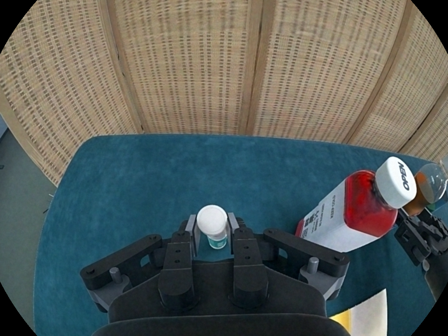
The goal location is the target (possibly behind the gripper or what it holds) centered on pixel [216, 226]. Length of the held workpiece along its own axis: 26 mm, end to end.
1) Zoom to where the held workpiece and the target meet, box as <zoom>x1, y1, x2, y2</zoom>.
<zoom>170, 170, 270, 270</zoom>
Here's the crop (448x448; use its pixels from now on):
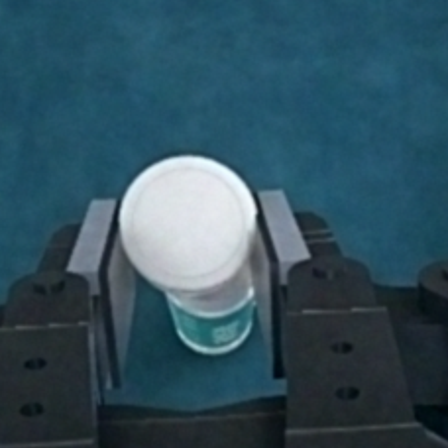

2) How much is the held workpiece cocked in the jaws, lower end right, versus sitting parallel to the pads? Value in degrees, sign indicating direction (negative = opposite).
-1

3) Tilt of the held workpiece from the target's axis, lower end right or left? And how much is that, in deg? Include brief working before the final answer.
Lower end at (189, 238)
20 mm back along its center line: (188, 226)
If it were straight, that would be at (184, 209)
The difference has a component of 2.0 px right
At about 5.34 px/mm, that's 2.0 / 5.34 = 0.4 mm
Its tail end leans asin(0.4 / 20) = 1° that way, so its lower end points left
Answer: Left, 1°

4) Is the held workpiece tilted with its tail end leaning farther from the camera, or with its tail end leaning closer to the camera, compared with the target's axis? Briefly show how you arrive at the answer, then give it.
Lower end at (189, 238)
20 mm back along its center line: (188, 226)
If it were straight, that would be at (184, 209)
The difference has a component of 17.4 px closer to the camera
At about 5.02 px/mm, that's 17.4 / 5.02 = 3.5 mm
Its tail end leans asin(3.5 / 20) = 10° that way, so its lower end points farther from the camera
Answer: Closer
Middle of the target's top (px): (209, 254)
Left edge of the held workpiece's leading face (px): (129, 244)
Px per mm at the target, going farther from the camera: 4.2
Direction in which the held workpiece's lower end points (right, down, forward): [-0.06, 0.42, 0.91]
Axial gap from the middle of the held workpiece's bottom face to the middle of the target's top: 12.9 mm
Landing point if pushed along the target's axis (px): (191, 254)
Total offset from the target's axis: 4.0 mm
